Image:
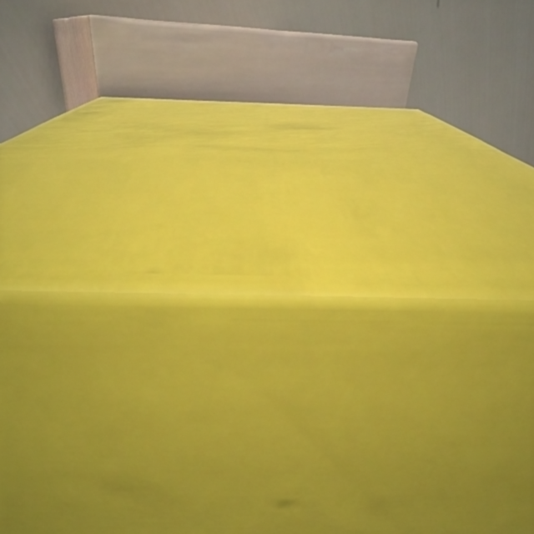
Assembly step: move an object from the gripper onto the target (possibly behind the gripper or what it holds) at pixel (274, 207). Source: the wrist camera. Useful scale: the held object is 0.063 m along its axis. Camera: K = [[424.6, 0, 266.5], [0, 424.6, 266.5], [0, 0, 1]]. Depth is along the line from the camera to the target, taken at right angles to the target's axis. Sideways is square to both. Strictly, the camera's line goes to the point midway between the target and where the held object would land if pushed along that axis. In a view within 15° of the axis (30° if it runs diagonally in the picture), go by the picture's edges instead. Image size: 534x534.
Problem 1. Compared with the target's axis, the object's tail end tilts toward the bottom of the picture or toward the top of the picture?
Down

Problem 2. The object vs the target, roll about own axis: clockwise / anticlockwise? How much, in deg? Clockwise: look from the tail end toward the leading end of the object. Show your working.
Across its leading end, its midline runs from (119, 244) to (391, 250)
Matched to the target, that would run from (118, 241) to (390, 253)
So it's rolled about 1° anticlockwise
So: Anticlockwise, 1°

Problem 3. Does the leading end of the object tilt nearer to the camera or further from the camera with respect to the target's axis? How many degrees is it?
Further, 20°

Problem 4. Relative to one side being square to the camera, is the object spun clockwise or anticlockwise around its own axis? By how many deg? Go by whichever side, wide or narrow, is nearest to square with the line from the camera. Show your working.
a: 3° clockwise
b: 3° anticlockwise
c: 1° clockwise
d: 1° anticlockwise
Across its leading end, its midline runs from (119, 244) to (391, 250)
Square to the camera, that would run from (120, 250) to (392, 244)
So it's rolled about 3° clockwise
So: a

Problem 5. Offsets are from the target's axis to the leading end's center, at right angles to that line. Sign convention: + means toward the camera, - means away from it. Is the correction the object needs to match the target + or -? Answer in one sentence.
The correction is -.
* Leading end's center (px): (257, 247)
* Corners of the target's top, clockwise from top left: (86, 12), (421, 40), (368, 305), (129, 370)
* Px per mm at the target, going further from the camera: 3.2
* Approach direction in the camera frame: [-0.47, -0.44, 0.77]
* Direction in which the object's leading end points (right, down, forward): [-0.03, -0.49, 0.87]
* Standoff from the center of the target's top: 16.9 mm
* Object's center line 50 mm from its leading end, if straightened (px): (435, 407)
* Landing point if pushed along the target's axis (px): (226, 220)
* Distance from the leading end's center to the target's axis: 13.4 mm
